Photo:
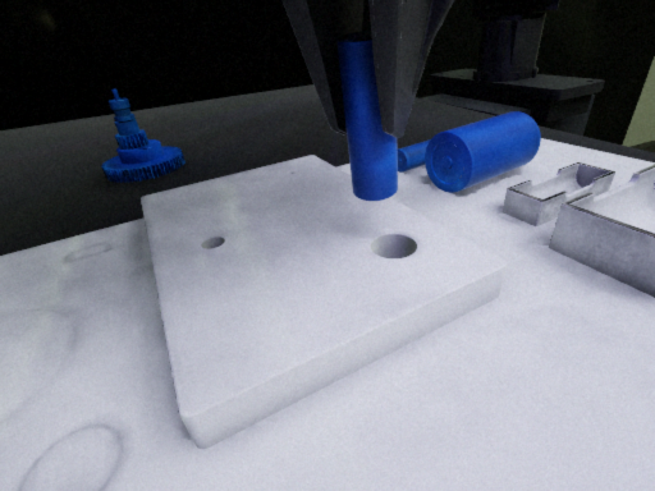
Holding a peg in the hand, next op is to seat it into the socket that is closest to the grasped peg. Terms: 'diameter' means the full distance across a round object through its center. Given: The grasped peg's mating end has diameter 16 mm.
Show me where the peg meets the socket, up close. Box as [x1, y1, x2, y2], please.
[190, 0, 540, 350]
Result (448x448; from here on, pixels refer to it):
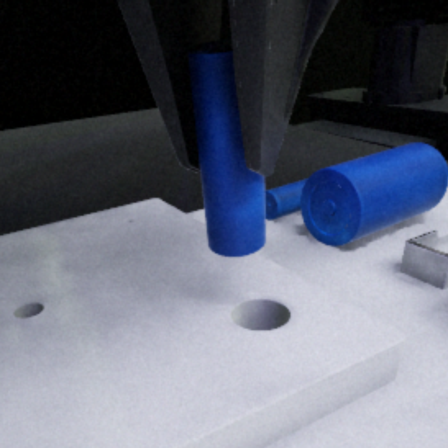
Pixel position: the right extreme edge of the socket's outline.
(290, 313)
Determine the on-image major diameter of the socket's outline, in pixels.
59 px
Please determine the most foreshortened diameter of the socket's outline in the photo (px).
31 px
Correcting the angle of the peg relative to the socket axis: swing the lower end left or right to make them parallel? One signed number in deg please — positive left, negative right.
2
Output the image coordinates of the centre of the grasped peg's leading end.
(236, 243)
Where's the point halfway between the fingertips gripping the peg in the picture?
(227, 170)
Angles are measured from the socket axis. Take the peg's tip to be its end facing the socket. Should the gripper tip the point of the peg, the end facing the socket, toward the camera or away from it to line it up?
Toward the camera
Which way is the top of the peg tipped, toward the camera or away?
toward
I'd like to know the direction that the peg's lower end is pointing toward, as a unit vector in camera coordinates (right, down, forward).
[0.13, 0.79, 0.60]
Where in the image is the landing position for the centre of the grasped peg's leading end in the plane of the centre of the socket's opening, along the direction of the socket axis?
(237, 302)
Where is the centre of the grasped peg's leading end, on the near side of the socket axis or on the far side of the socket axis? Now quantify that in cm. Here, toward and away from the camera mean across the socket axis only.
Far side, 0.6 cm
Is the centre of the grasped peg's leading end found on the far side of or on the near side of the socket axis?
Far side
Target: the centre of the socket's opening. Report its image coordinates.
(260, 313)
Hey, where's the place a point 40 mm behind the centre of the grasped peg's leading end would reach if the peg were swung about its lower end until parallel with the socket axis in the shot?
(235, 85)
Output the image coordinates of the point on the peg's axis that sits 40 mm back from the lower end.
(227, 88)
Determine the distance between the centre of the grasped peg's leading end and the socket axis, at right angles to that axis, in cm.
0.9 cm
